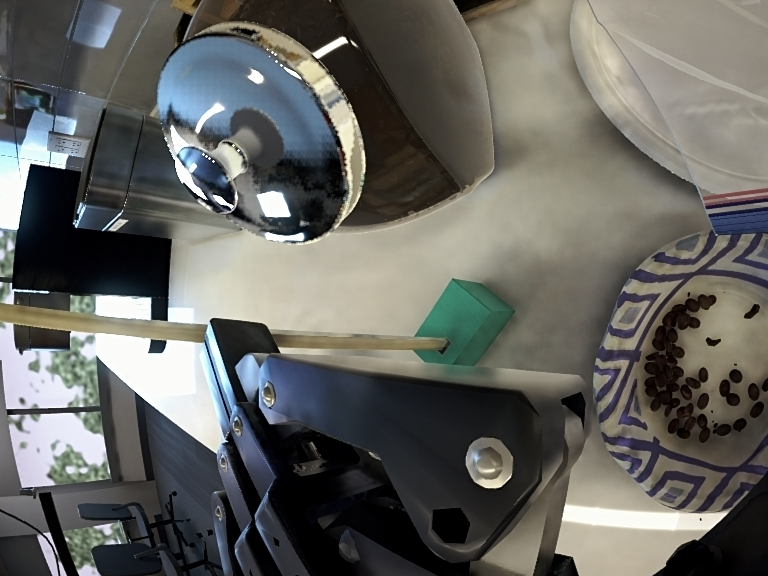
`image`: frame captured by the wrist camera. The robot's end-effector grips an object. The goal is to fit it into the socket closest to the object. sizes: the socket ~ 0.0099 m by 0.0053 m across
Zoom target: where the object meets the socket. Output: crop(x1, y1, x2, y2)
crop(400, 290, 500, 390)
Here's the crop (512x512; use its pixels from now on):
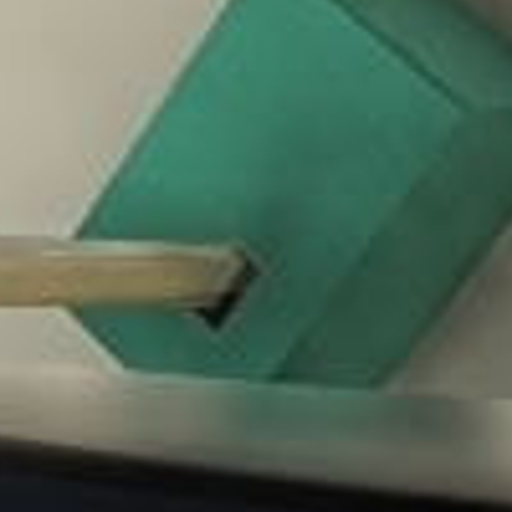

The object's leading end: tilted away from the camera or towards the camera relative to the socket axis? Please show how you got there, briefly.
Leading end at (220, 276)
30 mm back along its center line: (56, 275)
If it were straight, that would be at (75, 297)
The difference has a component of 16.7 px away from the camera
At about 8.15 px/mm, that's 16.7 / 8.15 = 2.0 mm
Its tail end leans asin(2.0 / 30) = 4° that way, so its leading end points towards the camera
So: Towards

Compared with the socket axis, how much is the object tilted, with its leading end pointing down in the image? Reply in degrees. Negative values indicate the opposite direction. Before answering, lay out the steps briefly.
Leading end at (220, 276)
30 mm back along its center line: (56, 275)
If it were straight, that would be at (75, 297)
The difference has a component of 25.1 px up in the image
At about 9.82 px/mm, that's 25.1 / 9.82 = 2.6 mm
Its tail end leans asin(2.6 / 30) = 5° that way, so its leading end points down in the image
So: +5

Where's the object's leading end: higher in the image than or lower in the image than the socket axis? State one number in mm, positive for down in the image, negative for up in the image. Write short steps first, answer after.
Leading end at (220, 276), socket at (223, 287)
Gap along the axis ≈ 4.0 mm
Pushed straight in, it lands at (237, 274)
Its miss has a component of 11.3 px up in the image
Scale that way ≈ 8.55 px/mm
Offset = 11.3 / 8.55 = 1.3 mm
So: -1.3

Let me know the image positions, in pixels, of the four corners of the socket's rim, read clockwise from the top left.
(231, 240), (262, 270), (216, 334), (185, 304)
